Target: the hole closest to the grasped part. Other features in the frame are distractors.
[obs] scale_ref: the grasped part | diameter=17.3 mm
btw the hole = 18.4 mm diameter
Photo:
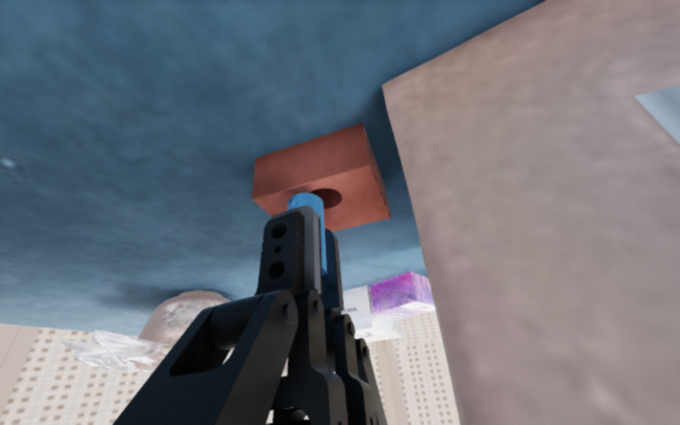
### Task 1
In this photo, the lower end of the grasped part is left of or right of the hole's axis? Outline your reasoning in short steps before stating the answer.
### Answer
Leading end at x=305, y=203, hole at x=324, y=199
Gap along the axis ≈ 3.6 mm
Pushed straight in, it lands at x=305, y=197
Its miss has a component of 18.4 px left
Scale that way ≈ 2.0 px/mm
Offset = 18.4 / 2.0 = 9.2 mm
So: left

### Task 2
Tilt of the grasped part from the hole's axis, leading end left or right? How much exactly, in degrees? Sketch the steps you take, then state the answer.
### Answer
Leading end at x=305, y=203
10 mm back along its center line: x=305, y=220
If it were straight, that would be at x=306, y=221
The difference has a component of 0.4 px left
At about 2.14 px/mm, that's 0.4 / 2.14 = 0.2 mm
Its rear end leans asin(0.2 / 10) = 1° that way, so its leading end points right
So: right, 1 deg

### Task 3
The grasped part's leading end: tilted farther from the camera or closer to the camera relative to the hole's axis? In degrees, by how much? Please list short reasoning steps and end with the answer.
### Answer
If it were straight, the grasped part would be seen about 56° from end-on
It's seen about 51° from end-on
Its rear end leans 56 - 51 = 5° closer to the camera, so its leading end points farther from the camera
So: farther, 5 deg

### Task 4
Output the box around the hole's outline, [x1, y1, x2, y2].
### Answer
[305, 188, 342, 208]

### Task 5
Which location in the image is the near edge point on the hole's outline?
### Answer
x=324, y=188

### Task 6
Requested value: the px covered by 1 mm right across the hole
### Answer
2.0

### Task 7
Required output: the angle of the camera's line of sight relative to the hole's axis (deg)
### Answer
56 deg

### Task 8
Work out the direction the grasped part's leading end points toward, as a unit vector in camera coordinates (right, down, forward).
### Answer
[-0.07, -0.80, 0.60]
